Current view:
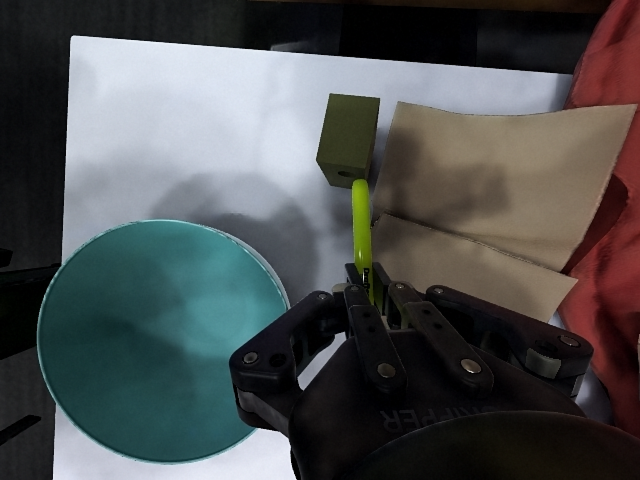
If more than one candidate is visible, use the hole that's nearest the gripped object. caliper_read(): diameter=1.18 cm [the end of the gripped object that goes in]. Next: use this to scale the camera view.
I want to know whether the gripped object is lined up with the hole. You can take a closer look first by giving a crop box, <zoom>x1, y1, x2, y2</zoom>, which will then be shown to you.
<zoom>310, 140, 410, 240</zoom>
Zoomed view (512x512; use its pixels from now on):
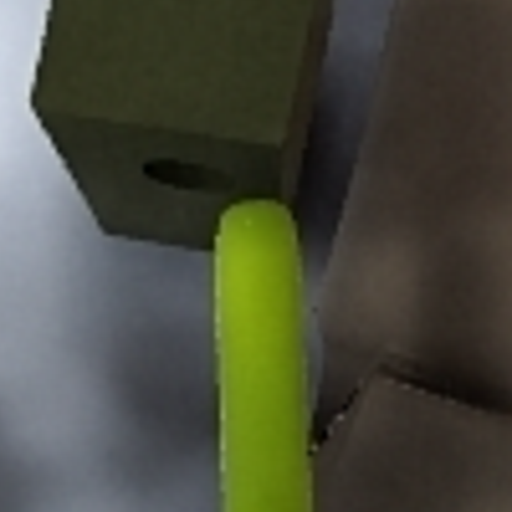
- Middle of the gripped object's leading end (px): (254, 206)
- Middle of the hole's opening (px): (188, 176)
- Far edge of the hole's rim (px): (187, 189)
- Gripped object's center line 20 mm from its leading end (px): (261, 350)
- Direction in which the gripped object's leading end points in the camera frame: [-0.05, -1.00, 0.00]
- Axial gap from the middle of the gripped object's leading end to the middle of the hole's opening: 4 mm
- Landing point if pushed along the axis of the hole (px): (260, 180)
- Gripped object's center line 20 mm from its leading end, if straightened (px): (224, 348)
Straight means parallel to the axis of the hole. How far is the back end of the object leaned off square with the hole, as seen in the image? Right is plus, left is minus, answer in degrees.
15°
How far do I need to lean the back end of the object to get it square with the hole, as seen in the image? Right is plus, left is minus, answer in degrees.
-15°
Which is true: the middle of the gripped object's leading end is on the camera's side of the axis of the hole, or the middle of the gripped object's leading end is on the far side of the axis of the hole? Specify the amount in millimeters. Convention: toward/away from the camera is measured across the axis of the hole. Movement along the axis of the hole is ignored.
Hard to tell from this view: somewhere between 10 mm to the camera's side and 2 mm to the far side. A closer look or another angle would help.
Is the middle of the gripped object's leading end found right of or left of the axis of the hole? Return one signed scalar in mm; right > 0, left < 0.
+10
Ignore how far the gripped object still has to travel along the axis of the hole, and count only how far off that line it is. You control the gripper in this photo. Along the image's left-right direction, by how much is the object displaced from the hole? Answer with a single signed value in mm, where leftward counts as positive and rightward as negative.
-10 mm
